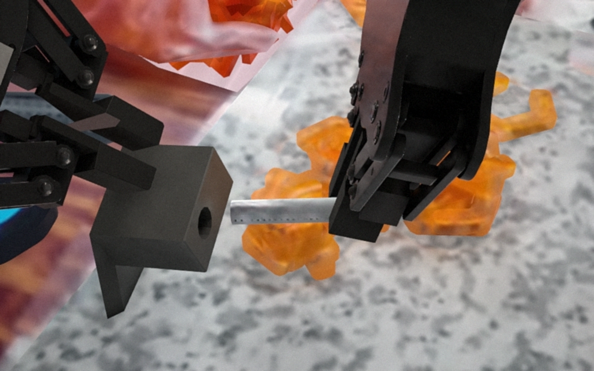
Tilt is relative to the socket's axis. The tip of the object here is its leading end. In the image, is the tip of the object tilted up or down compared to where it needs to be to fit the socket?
down
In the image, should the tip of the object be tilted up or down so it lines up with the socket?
up
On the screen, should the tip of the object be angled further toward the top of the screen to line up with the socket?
Yes
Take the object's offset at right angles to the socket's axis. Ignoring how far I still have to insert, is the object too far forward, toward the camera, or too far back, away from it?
It's too far back.
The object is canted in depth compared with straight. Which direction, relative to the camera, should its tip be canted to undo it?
Away from the camera
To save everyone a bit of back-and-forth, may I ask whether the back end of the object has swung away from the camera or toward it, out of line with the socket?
Away
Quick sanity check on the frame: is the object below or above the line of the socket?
Above
